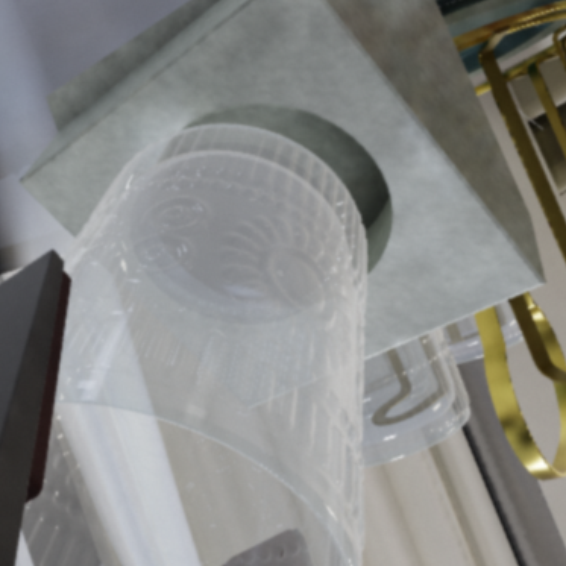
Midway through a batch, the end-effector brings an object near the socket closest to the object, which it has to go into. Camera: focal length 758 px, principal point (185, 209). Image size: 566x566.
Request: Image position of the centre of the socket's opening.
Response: (266, 214)

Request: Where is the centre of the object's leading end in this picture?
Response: (236, 230)

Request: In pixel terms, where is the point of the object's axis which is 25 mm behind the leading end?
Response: (217, 288)

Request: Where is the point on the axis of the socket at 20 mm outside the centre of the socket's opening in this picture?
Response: (255, 253)

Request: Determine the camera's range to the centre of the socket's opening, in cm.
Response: 23.2 cm

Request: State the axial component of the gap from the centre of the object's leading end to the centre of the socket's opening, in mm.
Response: 21

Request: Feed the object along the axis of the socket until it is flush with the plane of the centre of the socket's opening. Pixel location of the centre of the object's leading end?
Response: (248, 190)

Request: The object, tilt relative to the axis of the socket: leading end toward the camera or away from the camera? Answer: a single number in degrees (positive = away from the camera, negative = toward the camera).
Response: -1

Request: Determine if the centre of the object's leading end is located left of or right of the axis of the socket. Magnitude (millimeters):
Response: 7 mm left

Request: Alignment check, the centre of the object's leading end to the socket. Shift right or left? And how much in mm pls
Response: 7 mm right

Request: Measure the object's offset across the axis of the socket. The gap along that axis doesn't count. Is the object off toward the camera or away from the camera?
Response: toward the camera

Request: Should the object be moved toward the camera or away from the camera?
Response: away from the camera
